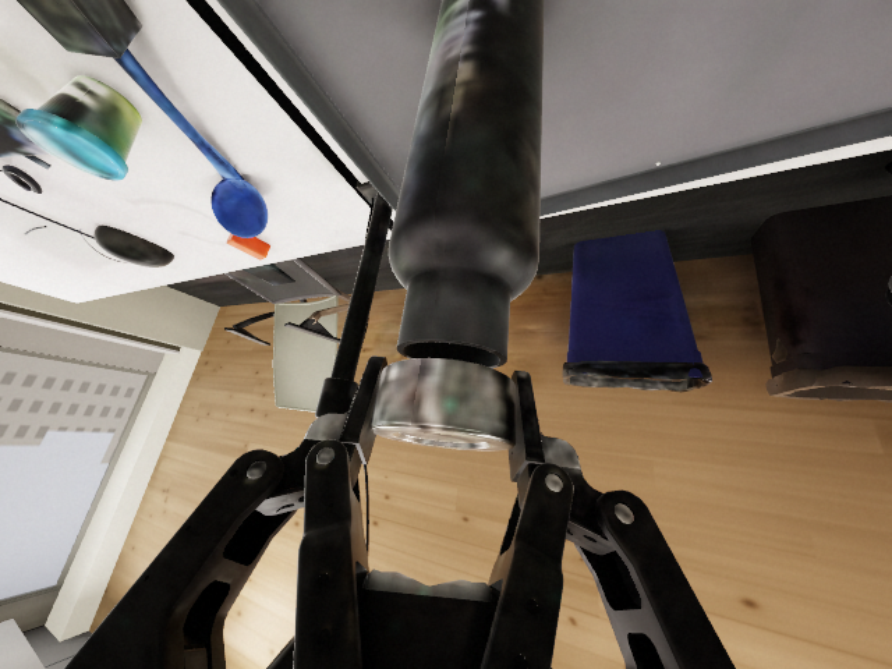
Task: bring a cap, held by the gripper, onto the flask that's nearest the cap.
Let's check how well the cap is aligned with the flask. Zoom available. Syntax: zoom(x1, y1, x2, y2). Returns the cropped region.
zoom(350, 310, 550, 510)
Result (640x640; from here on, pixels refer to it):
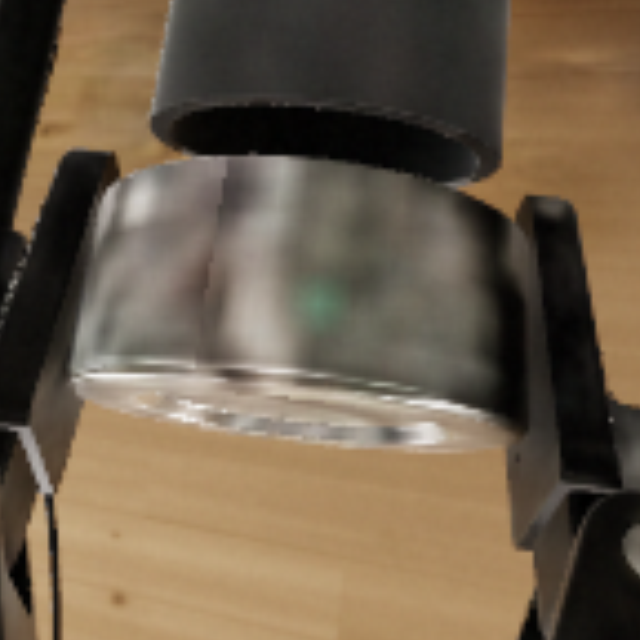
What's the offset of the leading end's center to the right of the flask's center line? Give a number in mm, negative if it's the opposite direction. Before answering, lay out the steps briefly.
Leading end at [312, 235], flask at [322, 152]
Gap along the axis ≈ 11.4 mm
Pushed straight on, it lands at [322, 152]
Its miss has a component of 0.7 px left
Scale that way ≈ 7.28 px/mm
Offset = 0.7 / 7.28 = 0.1 mm
Answer: -0.1
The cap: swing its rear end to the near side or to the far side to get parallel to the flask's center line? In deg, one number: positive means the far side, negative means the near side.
+9
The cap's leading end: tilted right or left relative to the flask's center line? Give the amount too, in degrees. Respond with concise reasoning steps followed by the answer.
Leading end at [312, 235]
20 mm back along its center line: [296, 391]
If it were straight, that would be at [294, 393]
The difference has a component of 1.5 px right
At about 8.01 px/mm, that's 1.5 / 8.01 = 0.2 mm
Its rear end leans asin(0.2 / 20) = 1° that way, so its leading end points left
Answer: left, 1°
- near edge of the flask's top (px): [328, 101]
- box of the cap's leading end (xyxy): [101, 152, 527, 291]
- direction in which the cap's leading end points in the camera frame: [0.10, -0.89, 0.45]
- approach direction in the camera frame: [0.12, -0.94, 0.32]
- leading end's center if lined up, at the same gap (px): [313, 235]
